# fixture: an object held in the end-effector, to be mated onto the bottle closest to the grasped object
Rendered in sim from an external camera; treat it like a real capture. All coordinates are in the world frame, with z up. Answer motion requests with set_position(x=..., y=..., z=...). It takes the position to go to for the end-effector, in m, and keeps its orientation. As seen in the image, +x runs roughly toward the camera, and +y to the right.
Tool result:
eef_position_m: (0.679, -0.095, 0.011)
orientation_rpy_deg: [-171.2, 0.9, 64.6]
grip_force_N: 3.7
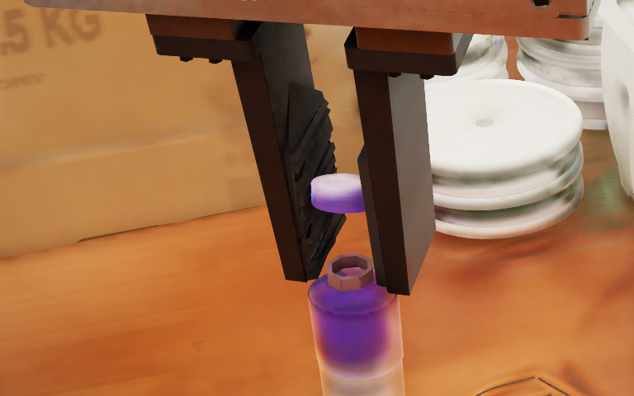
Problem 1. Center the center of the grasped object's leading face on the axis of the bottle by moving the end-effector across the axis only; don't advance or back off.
set_position(x=0.682, y=-0.095, z=0.011)
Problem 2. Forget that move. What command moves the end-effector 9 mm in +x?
set_position(x=0.688, y=-0.095, z=0.011)
